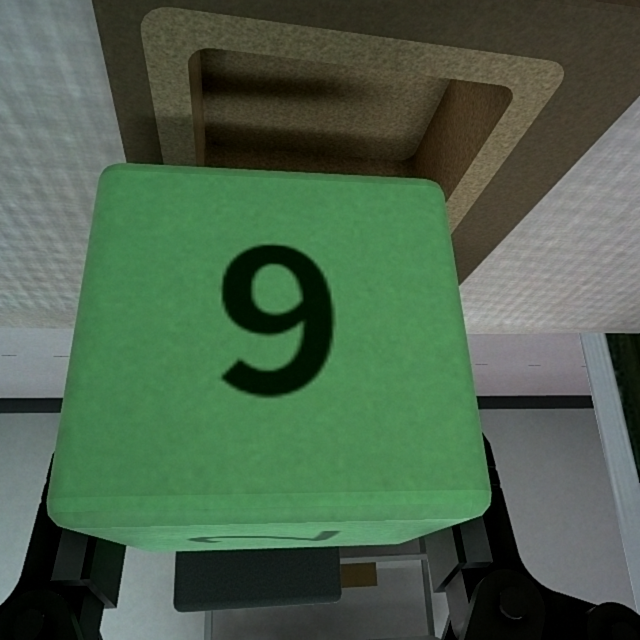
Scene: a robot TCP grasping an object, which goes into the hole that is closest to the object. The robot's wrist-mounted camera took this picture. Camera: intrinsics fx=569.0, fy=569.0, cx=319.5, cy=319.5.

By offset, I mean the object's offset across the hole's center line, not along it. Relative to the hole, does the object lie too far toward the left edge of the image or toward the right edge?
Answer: It lies too far toward the left edge.
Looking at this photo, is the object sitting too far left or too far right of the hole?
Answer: It's sitting too far left.
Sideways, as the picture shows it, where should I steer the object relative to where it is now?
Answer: Further right
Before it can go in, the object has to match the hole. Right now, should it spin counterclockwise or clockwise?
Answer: clockwise
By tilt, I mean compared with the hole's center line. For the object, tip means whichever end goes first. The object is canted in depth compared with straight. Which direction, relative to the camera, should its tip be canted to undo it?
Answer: Toward the camera
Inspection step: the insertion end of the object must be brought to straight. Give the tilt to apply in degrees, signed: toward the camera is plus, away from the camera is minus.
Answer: 4°
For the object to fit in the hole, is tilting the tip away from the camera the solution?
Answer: No
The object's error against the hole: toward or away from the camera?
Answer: Toward
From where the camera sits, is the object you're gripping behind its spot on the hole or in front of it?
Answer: In front
